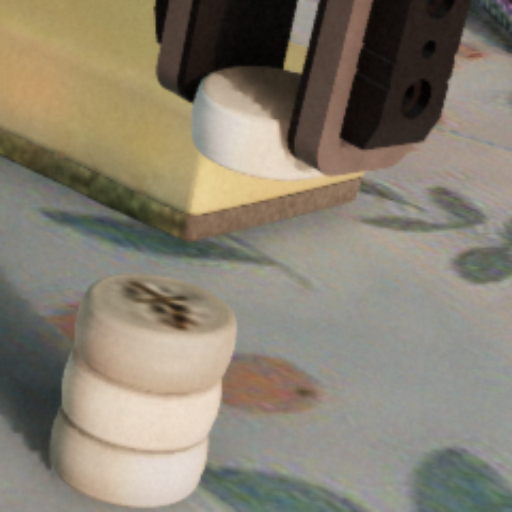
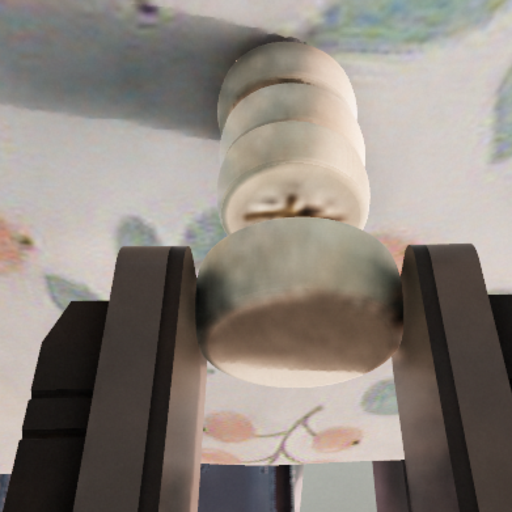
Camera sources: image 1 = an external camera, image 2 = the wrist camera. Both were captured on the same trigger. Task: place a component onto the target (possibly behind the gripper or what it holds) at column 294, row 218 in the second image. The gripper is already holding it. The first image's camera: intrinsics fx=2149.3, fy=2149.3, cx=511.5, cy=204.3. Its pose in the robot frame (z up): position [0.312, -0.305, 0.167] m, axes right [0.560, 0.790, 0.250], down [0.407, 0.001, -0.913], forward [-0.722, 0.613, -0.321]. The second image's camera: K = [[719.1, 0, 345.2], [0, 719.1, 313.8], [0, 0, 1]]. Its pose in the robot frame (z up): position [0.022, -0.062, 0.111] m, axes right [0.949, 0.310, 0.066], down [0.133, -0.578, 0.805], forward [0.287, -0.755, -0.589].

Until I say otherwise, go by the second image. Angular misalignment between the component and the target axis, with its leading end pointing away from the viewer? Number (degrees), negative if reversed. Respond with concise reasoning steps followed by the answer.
Leading end at (298, 274)
10 mm back along its center line: (301, 346)
If it were straight, that would be at (301, 342)
The difference has a component of 4.6 px away from the viewer
At about 4.89 px/mm, that's 4.6 / 4.89 = 0.9 mm
Its back end leans asin(0.9 / 10) = 5° that way, so its leading end points toward the viewer
Answer: -5
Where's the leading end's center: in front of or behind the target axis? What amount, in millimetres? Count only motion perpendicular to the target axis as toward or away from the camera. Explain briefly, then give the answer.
The second image: leading end at (298, 274), target at (294, 218)
The first image: leading end at (266, 151), target at (162, 303)
Let g be the gap along the axis, d the offset away from the second image's camera, and s the offset to the right in the second image
s ≈ 0.3 mm
In the second image it looks 6.7 mm out along the axis: 0.72 g + 0.69 d = 6.7
In the first image it looks 26.9 mm out along the axis: 0.92 g - 0.29 d - 0.27 s = 26.9
Solving: g = 24.4 mm, d = -15.7 mm
Answer: in front, 15.7 mm
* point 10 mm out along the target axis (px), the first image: (175, 245)
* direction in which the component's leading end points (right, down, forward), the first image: [-0.19, 0.90, 0.40]
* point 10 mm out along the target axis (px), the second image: (296, 267)
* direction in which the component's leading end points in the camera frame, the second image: [-0.06, -0.86, 0.51]
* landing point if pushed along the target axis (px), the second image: (294, 141)
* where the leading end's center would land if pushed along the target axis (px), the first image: (234, 289)
